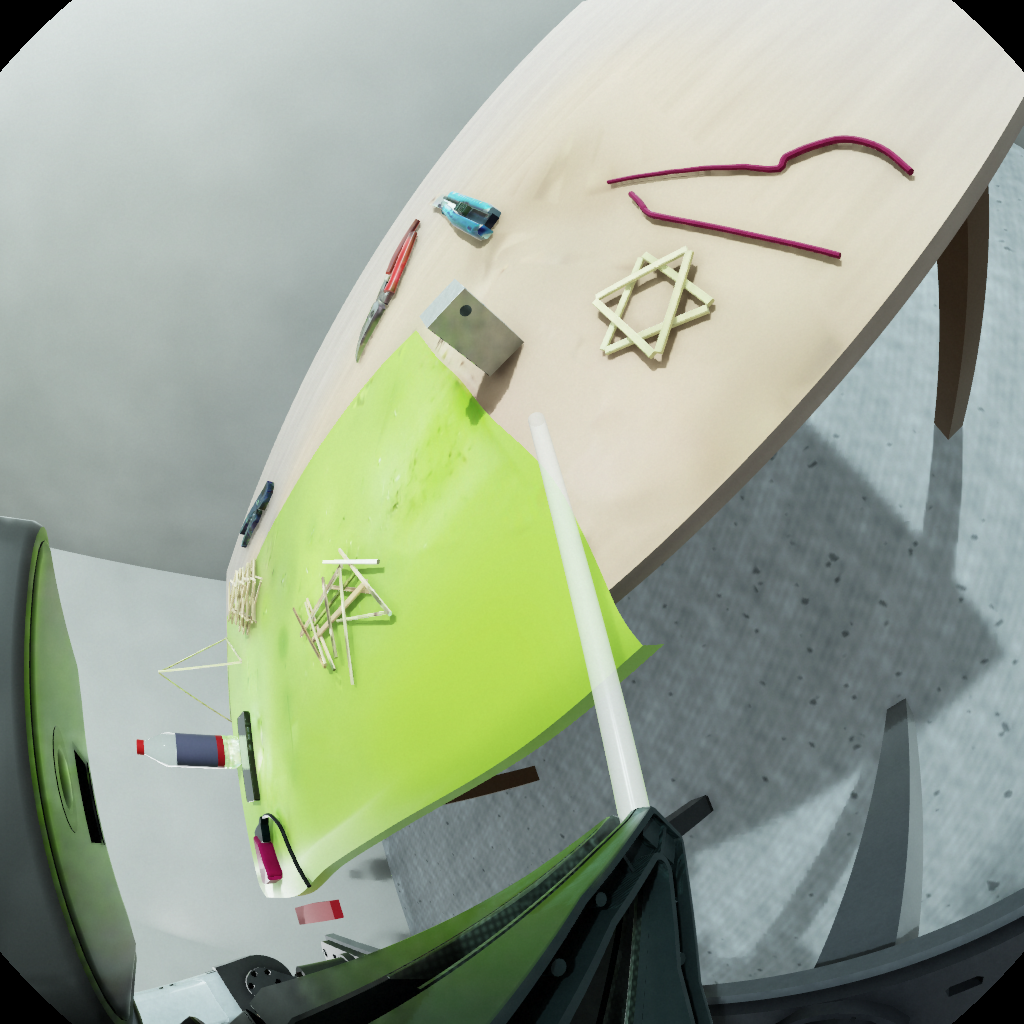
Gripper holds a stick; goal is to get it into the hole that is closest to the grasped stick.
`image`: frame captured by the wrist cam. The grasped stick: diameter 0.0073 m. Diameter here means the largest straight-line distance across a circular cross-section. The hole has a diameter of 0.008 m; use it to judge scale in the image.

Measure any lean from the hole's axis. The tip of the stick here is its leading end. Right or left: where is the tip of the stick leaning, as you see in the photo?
right
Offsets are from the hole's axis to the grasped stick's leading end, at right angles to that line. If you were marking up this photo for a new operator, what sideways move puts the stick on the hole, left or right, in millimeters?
Right, 9 mm
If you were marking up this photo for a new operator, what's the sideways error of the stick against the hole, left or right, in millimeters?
Left, 9 mm
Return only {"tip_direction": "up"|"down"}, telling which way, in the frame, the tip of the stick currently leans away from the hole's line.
{"tip_direction": "down"}
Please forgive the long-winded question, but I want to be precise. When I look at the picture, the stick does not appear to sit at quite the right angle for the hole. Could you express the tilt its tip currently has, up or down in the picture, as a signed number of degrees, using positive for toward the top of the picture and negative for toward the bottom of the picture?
-4°
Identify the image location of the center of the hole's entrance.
(465, 310)
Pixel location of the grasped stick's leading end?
(536, 419)
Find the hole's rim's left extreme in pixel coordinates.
(459, 311)
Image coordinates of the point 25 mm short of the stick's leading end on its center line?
(546, 454)
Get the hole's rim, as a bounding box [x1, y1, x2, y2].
[459, 304, 471, 316]
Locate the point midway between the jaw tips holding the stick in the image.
(635, 833)
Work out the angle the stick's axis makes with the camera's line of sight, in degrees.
34
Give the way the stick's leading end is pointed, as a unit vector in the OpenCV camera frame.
[-0.11, -0.69, 0.71]
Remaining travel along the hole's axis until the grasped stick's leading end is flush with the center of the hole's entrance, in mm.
125 mm
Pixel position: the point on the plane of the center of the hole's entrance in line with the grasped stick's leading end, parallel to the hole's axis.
(452, 313)
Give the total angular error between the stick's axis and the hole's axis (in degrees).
17
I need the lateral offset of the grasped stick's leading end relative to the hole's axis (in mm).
9
